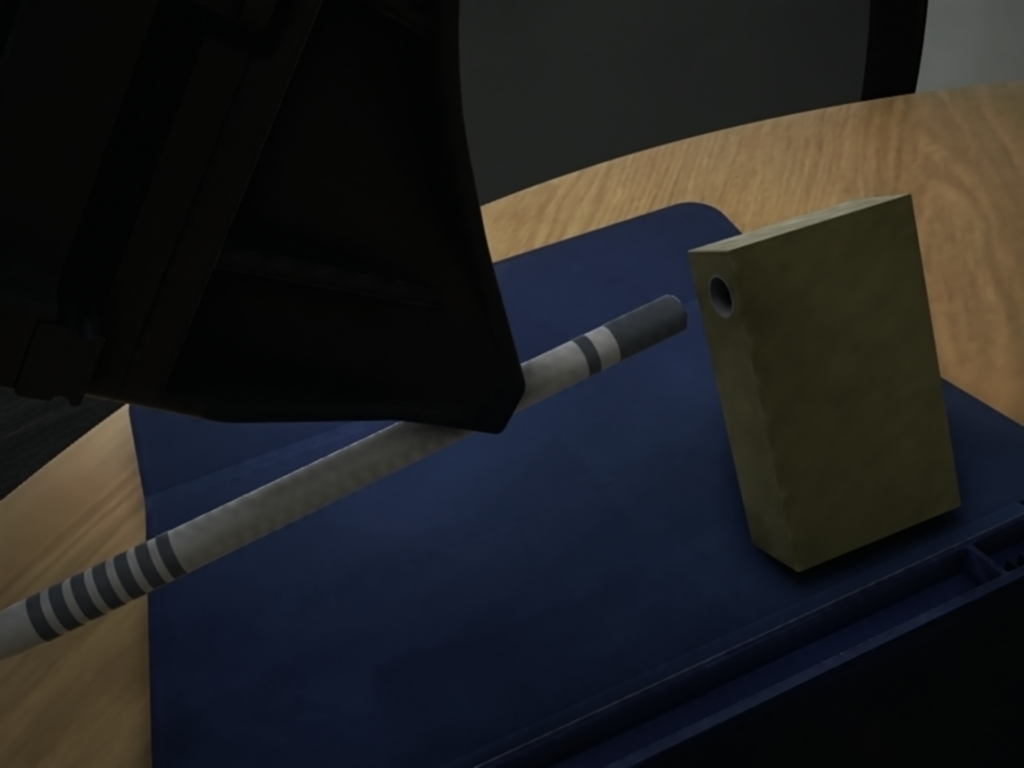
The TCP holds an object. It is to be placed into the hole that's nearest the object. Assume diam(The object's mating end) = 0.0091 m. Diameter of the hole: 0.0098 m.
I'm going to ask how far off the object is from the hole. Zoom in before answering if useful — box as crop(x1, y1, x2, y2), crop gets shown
crop(540, 170, 820, 450)
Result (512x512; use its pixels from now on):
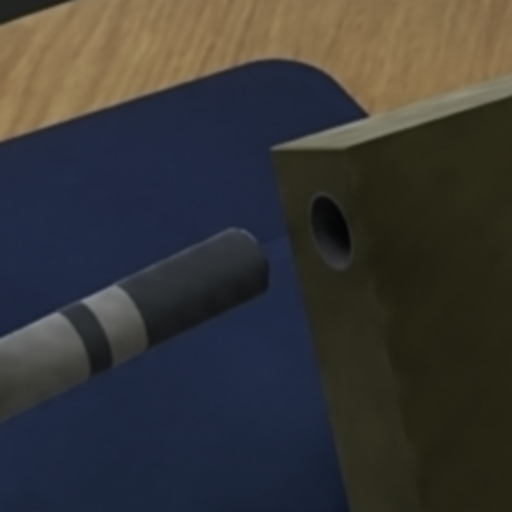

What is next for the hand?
Swing the object's back end 7° up in the image and 3° farther from the camera, pivoting on its leading end. Shift the object 7 mm farther from the camera. Then push it straight in.

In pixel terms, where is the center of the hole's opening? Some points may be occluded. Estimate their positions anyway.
[330, 231]

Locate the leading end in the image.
[251, 259]

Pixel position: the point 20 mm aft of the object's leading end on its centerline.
[113, 325]

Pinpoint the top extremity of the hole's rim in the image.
[319, 196]

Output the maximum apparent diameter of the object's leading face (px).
74

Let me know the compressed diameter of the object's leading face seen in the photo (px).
33

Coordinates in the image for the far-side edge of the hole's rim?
[314, 237]

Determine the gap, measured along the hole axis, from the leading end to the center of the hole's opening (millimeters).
15

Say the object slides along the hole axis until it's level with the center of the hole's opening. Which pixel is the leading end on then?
[355, 225]

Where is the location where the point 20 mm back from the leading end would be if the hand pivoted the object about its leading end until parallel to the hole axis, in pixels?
[104, 307]
